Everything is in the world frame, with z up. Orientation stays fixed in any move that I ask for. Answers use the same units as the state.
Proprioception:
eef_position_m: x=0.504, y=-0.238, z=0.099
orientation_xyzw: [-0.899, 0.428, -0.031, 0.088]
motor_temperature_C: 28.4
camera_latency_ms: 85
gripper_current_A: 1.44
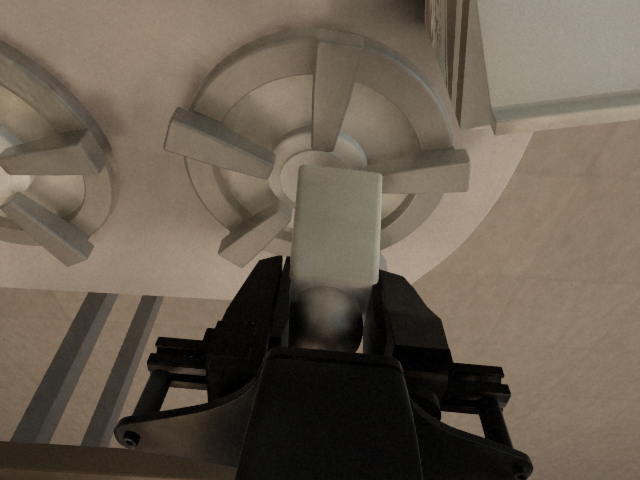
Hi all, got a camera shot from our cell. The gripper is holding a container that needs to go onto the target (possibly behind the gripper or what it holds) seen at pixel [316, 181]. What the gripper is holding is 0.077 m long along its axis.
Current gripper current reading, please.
1.44 A
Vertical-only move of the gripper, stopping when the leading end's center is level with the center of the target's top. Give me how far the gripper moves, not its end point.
x=0.000, y=0.000, z=-0.021
